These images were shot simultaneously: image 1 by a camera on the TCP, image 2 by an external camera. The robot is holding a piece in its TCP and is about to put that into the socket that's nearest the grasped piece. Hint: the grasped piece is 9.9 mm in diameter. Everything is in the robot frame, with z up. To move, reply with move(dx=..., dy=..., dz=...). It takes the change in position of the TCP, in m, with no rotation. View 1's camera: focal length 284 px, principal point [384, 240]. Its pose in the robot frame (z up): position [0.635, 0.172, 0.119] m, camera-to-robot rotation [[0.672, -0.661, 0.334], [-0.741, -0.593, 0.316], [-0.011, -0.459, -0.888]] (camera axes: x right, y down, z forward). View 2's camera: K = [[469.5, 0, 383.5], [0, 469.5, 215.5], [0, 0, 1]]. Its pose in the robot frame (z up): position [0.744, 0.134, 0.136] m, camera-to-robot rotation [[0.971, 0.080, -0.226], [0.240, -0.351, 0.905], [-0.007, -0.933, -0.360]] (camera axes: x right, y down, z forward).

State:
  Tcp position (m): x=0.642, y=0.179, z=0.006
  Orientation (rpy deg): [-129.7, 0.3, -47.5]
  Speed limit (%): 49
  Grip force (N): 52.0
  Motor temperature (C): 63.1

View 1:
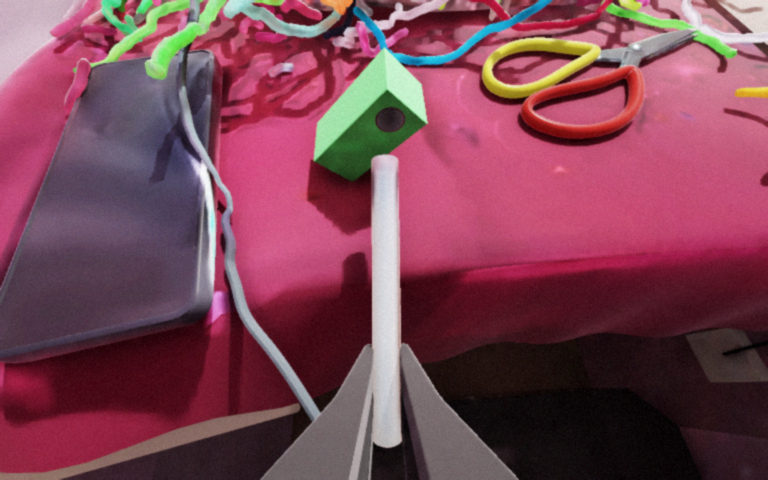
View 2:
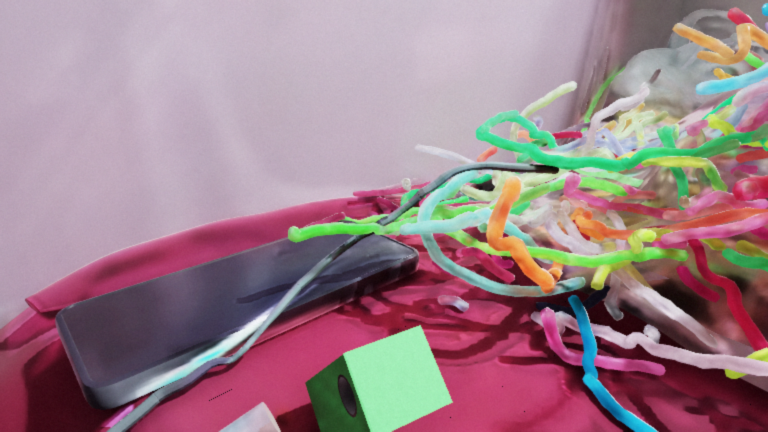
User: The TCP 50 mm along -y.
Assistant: move(dx=0.000, dy=-0.050, dz=0.000)
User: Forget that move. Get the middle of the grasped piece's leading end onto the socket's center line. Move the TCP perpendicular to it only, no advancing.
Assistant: move(dx=0.002, dy=-0.002, dz=0.000)
